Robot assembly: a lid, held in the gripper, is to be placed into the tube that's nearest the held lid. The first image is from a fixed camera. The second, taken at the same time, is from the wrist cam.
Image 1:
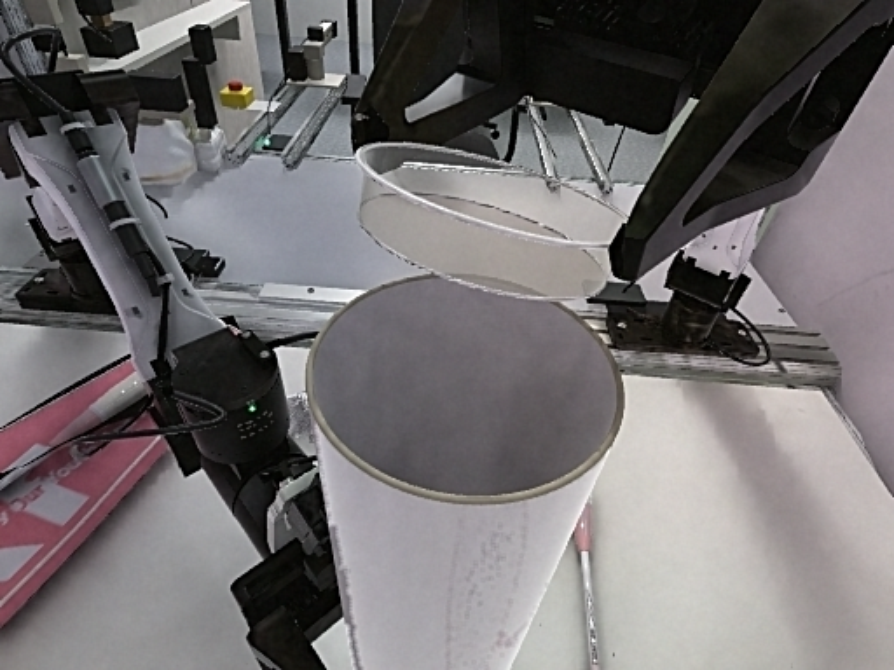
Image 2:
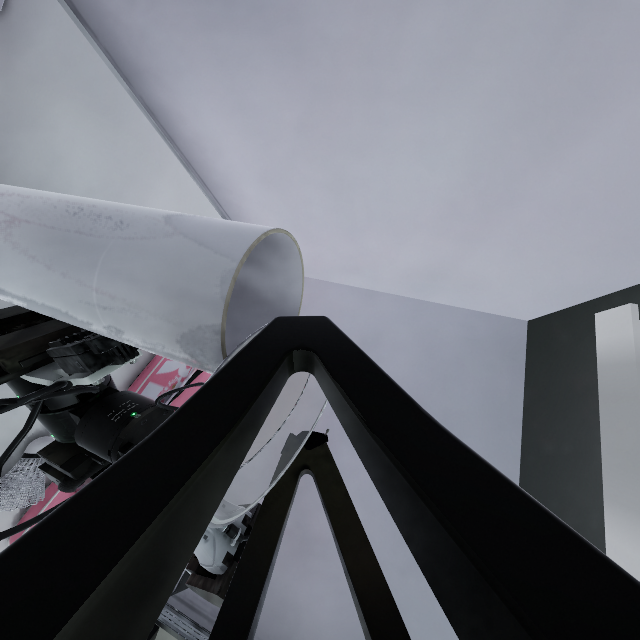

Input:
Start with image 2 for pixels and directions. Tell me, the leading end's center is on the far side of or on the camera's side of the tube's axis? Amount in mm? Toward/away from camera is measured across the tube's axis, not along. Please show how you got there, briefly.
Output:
Image 2: leading end at (268, 393), tube at (275, 310)
Image 1: leading end at (483, 239), tube at (466, 361)
Let g be the gap along the axis, d the offset away from image 2's camera, and s the offset downward in image 2
s ≈ 32.1 mm
In image 2 it looks 4.7 mm out along the axis: 0.91 g + 0.41 d - 0.08 s = 4.7
In image 1 it looks 0.2 mm across the axis (right is positive): -0.99 d - 0.14 s = 0.2
Solving: g = 10.1 mm, d = -4.7 mm
Answer: Camera's side, 4.7 mm

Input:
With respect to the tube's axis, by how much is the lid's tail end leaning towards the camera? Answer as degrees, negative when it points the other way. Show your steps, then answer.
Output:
Leading end at (268, 393)
10 mm back along its center line: (289, 408)
If it were straight, that would be at (293, 402)
The difference has a component of 1.7 px towards the camera
At about 0.93 px/mm, that's 1.7 / 0.93 = 1.8 mm
Its tail end leans asin(1.8 / 10) = 10° that way, so its leading end points away from the camera
Answer: 10

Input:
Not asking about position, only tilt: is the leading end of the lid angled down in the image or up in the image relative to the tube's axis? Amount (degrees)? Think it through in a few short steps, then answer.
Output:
Leading end at (268, 393)
10 mm back along its center line: (289, 408)
If it were straight, that would be at (293, 402)
The difference has a component of 5.7 px down in the image
At about 3.03 px/mm, that's 5.7 / 3.03 = 1.9 mm
Its tail end leans asin(1.9 / 10) = 11° that way, so its leading end points up in the image
Answer: Up, 11°
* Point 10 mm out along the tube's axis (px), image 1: (471, 325)
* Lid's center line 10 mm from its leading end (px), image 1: (495, 199)
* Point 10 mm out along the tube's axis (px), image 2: (297, 315)
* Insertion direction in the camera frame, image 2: [-0.95, -0.24, 0.22]
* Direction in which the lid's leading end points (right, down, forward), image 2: [-0.83, -0.36, 0.42]
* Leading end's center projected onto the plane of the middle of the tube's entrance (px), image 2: (244, 385)
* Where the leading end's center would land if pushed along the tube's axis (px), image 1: (478, 274)

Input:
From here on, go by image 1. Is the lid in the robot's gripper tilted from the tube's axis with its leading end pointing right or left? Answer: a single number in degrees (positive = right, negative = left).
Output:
-9

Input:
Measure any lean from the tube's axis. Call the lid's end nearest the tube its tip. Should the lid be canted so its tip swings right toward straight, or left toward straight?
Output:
Right

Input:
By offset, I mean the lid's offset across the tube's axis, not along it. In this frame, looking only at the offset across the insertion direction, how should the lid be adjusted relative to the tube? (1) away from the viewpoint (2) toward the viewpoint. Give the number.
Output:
2

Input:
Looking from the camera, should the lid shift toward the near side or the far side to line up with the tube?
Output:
Near side
